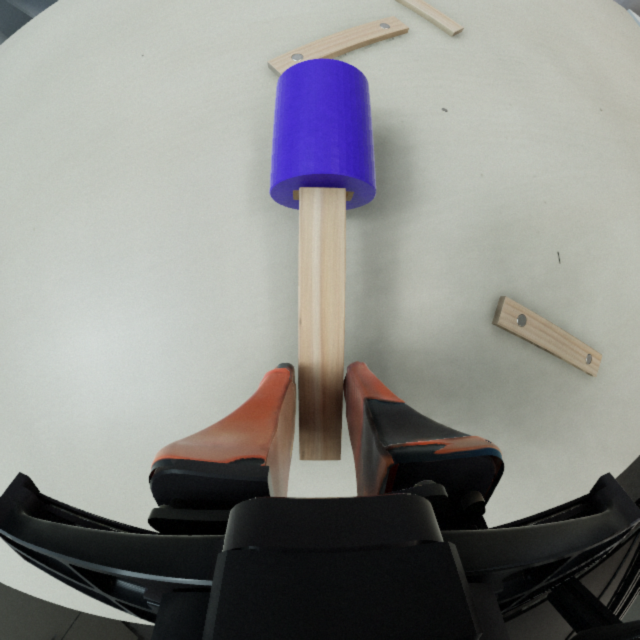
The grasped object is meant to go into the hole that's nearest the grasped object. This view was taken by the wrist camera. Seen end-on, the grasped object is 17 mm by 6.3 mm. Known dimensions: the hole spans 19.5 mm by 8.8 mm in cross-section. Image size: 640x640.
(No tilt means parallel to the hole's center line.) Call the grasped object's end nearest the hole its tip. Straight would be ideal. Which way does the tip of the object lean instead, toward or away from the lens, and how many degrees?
Toward the lens, 6°

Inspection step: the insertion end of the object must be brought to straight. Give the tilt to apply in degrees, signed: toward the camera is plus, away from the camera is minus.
-6°

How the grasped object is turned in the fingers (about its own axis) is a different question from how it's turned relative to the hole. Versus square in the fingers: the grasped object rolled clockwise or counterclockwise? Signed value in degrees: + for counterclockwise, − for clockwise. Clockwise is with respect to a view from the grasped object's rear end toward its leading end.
2

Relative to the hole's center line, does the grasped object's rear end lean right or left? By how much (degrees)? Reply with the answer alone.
0°

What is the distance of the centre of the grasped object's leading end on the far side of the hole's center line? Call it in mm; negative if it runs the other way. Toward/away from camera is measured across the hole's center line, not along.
-8.0

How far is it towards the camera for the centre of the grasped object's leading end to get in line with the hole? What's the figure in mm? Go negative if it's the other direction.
-8.0
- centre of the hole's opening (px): (322, 195)
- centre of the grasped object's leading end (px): (322, 189)
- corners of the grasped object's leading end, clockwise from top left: (299, 186), (345, 187), (344, 192), (300, 191)
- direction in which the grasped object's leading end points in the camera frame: [0.01, -0.99, -0.12]
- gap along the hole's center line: 0.5 mm
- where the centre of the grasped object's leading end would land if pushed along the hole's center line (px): (322, 187)
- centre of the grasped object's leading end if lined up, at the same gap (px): (322, 196)
